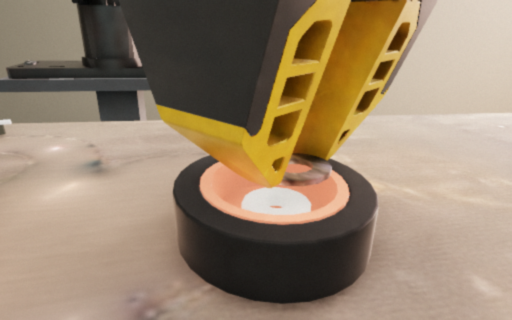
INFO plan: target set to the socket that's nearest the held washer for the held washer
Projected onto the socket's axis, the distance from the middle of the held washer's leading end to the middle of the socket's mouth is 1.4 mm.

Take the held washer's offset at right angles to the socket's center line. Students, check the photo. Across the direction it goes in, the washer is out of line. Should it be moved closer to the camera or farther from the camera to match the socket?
Closer
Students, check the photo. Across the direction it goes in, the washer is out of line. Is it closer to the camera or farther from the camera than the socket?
Farther
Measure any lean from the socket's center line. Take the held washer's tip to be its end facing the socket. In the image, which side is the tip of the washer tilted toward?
Right
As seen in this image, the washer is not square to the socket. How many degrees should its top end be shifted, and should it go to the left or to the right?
2 degrees, to the right
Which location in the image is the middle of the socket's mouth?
(273, 180)
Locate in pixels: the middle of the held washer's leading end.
(294, 170)
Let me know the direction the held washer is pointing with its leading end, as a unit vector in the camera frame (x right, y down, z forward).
[0.03, 0.93, 0.36]
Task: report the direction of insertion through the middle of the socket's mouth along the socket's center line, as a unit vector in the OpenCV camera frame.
[-0.02, 0.93, 0.37]
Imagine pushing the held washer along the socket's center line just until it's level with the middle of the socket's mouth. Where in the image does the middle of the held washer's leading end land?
(294, 174)
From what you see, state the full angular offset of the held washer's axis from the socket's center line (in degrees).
3°
